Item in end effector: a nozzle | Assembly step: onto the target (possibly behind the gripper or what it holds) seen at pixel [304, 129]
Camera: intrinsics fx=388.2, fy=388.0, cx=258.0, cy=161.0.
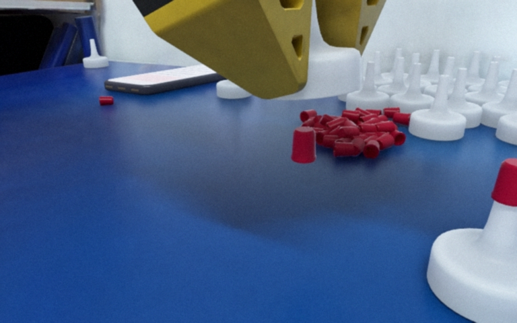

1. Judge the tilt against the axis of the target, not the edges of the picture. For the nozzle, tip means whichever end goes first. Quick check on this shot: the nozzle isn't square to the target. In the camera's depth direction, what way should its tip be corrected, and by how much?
Away from the camera, 3.0°
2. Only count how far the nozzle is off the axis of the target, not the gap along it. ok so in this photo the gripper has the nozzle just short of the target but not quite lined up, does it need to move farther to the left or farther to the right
farther to the left
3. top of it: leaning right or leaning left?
left
